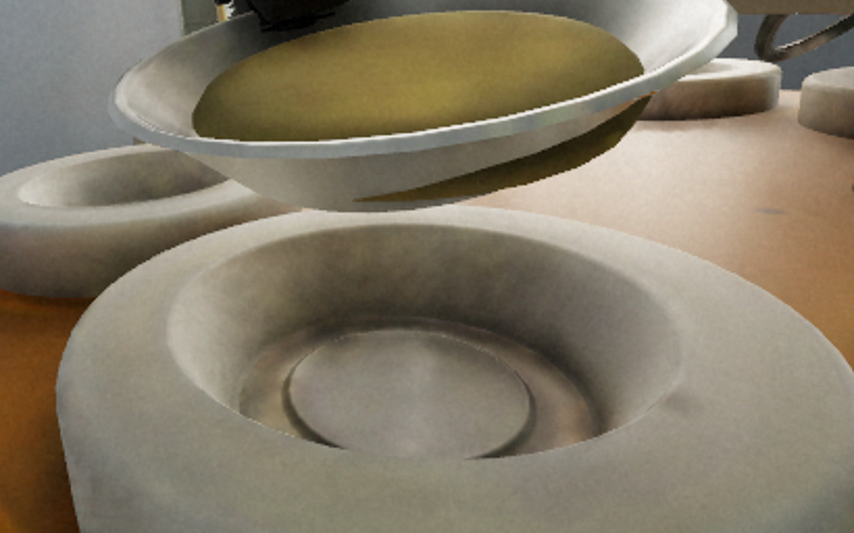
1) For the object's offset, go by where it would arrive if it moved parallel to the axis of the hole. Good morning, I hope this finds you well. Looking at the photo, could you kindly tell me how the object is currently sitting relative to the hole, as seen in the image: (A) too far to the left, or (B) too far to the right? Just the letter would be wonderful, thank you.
A

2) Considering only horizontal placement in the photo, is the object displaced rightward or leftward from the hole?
It's displaced leftward.

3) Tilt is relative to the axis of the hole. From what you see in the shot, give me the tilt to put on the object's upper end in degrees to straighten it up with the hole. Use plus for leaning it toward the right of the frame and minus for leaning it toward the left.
3°

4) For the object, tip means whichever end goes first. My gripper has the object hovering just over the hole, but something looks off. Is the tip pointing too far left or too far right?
Too far right.

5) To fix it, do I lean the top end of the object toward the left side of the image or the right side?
Right side

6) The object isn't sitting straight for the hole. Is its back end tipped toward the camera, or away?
Toward
